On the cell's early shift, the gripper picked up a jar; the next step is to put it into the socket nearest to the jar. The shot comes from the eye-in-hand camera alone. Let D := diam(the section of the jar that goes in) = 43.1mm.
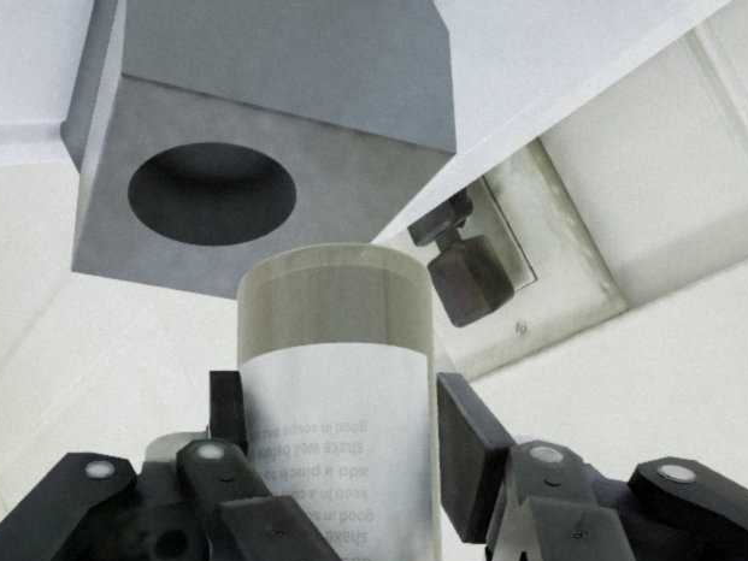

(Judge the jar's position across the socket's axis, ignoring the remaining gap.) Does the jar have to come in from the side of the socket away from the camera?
No

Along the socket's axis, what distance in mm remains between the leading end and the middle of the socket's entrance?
35.9 mm

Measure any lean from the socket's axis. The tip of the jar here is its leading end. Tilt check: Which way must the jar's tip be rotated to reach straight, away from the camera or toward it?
The tip must be rotated 6° away from the camera.

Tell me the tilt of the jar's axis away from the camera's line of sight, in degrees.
67 degrees

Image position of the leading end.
(331, 281)

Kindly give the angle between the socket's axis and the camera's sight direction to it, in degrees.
55 degrees

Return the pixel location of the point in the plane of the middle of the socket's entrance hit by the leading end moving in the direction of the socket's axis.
(330, 148)

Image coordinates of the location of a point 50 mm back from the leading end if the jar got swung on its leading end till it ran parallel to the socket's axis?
(334, 494)

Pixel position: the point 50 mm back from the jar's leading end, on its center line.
(334, 498)

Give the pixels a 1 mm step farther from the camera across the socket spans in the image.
2.3

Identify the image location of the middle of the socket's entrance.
(211, 199)

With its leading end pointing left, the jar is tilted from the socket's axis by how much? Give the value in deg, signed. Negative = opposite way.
1
